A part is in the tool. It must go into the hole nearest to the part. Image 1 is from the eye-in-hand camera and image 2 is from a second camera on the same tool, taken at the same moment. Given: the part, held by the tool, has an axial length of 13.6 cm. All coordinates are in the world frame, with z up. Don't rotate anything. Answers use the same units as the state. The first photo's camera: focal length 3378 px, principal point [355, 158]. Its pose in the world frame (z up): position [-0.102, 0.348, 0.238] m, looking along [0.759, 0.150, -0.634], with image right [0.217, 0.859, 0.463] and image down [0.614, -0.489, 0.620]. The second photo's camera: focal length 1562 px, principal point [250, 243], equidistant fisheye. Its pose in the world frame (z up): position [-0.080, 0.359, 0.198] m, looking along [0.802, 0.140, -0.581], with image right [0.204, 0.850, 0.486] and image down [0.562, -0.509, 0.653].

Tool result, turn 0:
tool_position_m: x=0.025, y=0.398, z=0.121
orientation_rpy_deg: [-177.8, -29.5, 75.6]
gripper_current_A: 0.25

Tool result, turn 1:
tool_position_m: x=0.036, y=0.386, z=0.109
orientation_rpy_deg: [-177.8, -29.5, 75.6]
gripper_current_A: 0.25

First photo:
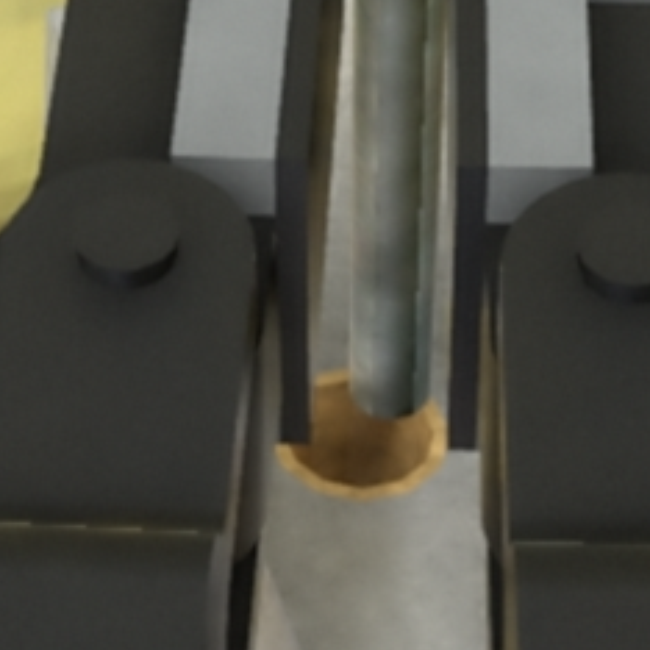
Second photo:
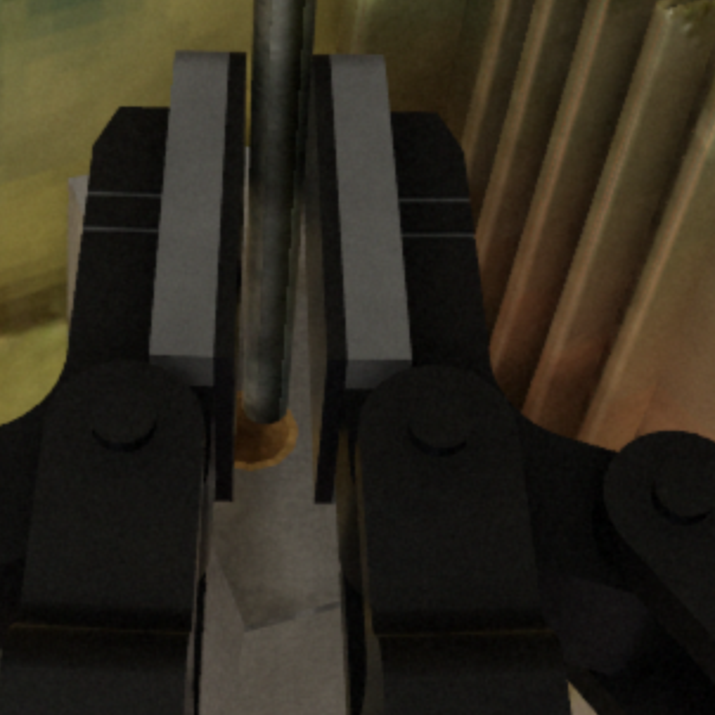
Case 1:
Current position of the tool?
x=0.036, y=0.386, z=0.109
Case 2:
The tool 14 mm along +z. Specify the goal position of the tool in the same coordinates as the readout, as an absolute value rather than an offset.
x=0.036, y=0.386, z=0.123
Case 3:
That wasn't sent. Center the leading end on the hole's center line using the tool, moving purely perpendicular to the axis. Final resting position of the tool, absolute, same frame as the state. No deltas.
x=0.035, y=0.384, z=0.109
